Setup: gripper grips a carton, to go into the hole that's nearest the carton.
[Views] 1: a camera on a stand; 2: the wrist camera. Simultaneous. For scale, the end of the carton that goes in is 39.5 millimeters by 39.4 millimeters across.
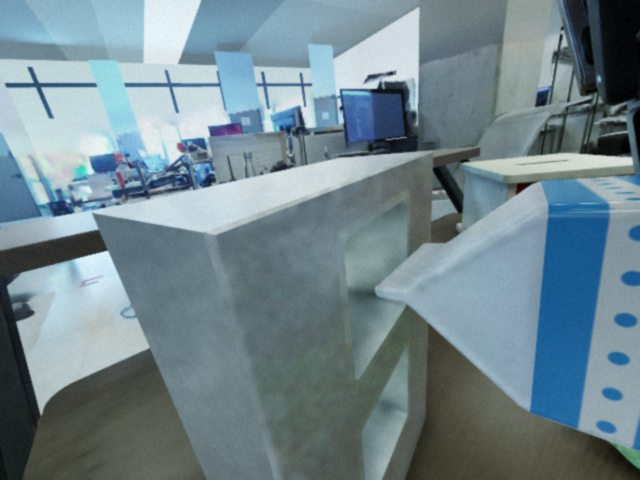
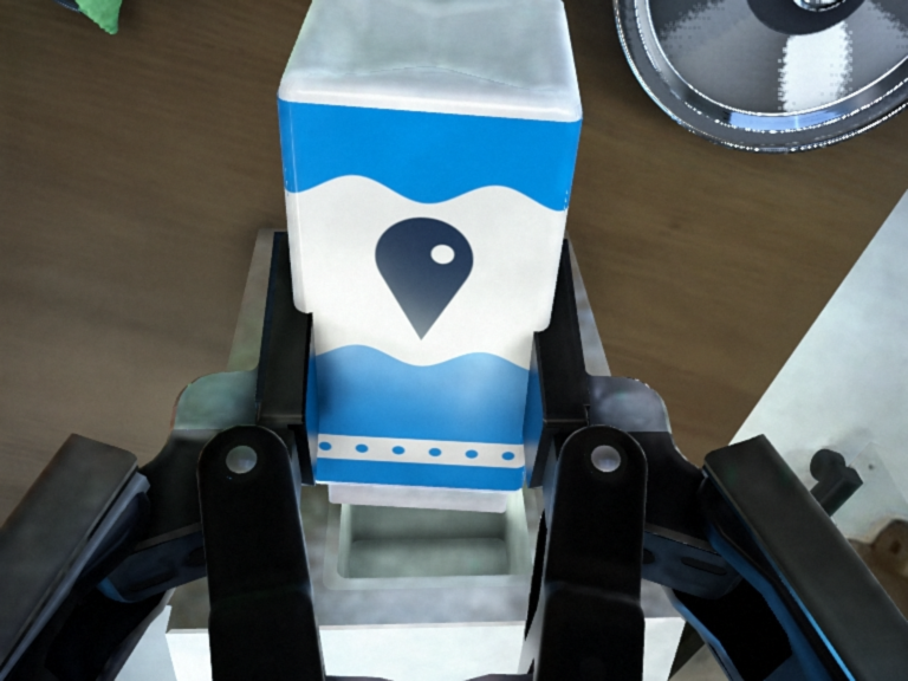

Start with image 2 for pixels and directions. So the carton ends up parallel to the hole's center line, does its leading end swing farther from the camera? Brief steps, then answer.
If it were straight, the carton would be seen about 43° from end-on
It's seen about 39° from end-on
Its back end leans 43 - 39 = 4° closer to the camera, so its leading end points farther from the camera
So: no

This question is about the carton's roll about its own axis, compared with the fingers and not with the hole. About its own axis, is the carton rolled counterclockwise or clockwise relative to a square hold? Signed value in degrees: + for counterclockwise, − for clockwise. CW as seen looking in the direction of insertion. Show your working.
Across its leading end, its midline runs from (330, 499) to (504, 509)
Square in the fingers, that would run from (330, 505) to (503, 504)
So it's rolled about 5° clockwise
So: -5

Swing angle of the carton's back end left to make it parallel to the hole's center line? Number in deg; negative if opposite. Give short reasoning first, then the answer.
Leading end at (417, 504)
50 mm back along its center line: (424, 330)
If it were straight, that would be at (420, 318)
The difference has a component of 4.1 px right
At about 5.46 px/mm, that's 4.1 / 5.46 = 0.8 mm
Its back end leans asin(0.8 / 50) = 1° that way, so its leading end points left
So: 1

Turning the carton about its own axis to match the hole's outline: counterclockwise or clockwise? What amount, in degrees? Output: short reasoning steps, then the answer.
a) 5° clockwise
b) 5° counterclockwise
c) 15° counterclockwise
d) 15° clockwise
Across its leading end, its midline runs from (330, 499) to (504, 509)
Matched to the hole, that would run from (330, 505) to (503, 504)
So it's rolled about 5° clockwise
So: b

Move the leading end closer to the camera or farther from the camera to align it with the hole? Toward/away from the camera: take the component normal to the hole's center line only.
farther

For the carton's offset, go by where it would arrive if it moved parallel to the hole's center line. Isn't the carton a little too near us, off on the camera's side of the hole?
Yes

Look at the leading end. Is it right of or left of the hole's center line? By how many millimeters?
left, 3.5 mm

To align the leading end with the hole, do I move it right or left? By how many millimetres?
right, 3.5 mm
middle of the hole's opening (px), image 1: (384, 281)
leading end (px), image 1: (402, 264)
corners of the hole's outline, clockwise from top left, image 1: (342, 241), (407, 197), (407, 303), (356, 383)
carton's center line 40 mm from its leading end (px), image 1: (599, 286)
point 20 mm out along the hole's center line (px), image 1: (458, 297)
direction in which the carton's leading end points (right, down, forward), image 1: [-0.79, -0.05, 0.61]
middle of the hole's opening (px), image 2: (433, 503)
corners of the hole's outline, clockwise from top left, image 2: (345, 440), (514, 438), (535, 574), (336, 578)
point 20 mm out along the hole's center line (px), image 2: (435, 437)
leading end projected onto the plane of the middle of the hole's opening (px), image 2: (417, 518)
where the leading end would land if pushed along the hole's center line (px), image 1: (388, 262)

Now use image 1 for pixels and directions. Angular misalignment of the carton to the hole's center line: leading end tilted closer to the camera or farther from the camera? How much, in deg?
farther, 3°

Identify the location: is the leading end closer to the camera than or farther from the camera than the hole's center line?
farther

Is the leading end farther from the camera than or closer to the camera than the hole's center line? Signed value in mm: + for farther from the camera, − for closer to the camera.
0.9
